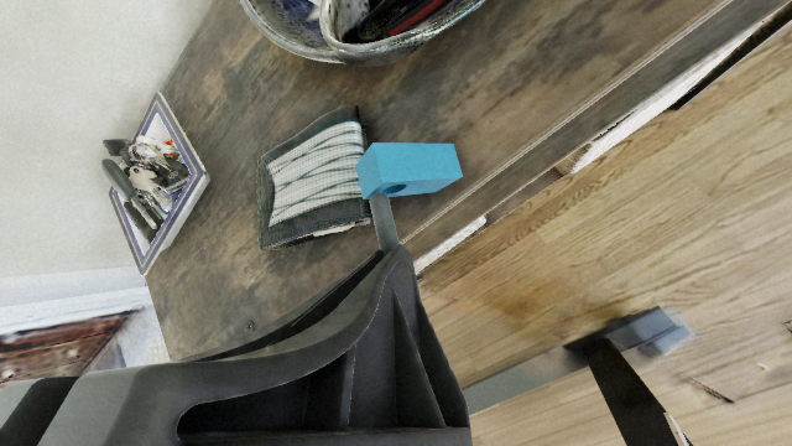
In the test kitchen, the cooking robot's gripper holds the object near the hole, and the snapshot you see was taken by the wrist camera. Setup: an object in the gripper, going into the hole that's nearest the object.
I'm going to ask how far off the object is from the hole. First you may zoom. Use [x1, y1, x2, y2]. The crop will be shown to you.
[320, 160, 450, 290]
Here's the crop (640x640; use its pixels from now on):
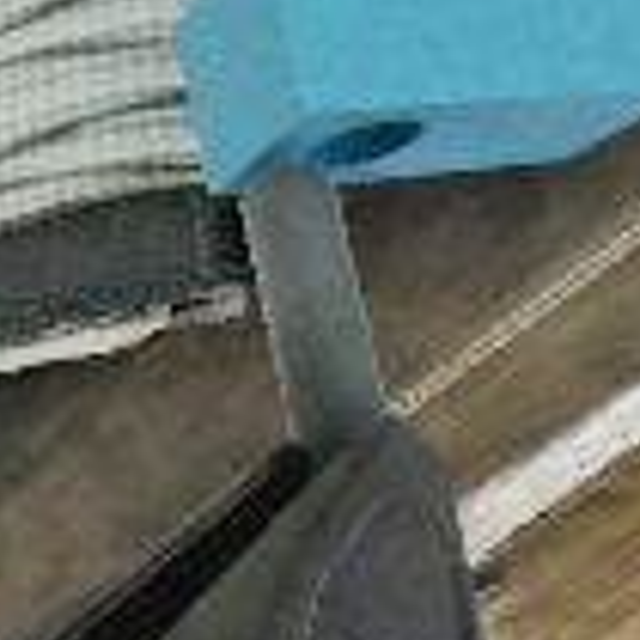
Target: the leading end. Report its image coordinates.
(283, 177)
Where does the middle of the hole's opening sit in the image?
(360, 146)
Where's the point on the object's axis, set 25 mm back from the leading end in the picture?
(333, 393)
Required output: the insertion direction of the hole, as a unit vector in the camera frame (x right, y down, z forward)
[-0.24, -0.96, 0.14]
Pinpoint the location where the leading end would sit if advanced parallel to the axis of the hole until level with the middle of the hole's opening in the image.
(278, 155)
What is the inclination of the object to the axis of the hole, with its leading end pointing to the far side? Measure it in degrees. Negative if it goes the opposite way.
-0.1
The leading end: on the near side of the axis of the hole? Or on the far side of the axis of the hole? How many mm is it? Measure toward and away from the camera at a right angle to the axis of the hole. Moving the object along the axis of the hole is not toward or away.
Unclear from this view: probably between 9 mm to the near side and 3 mm to the far side. A closer look or another angle would help.
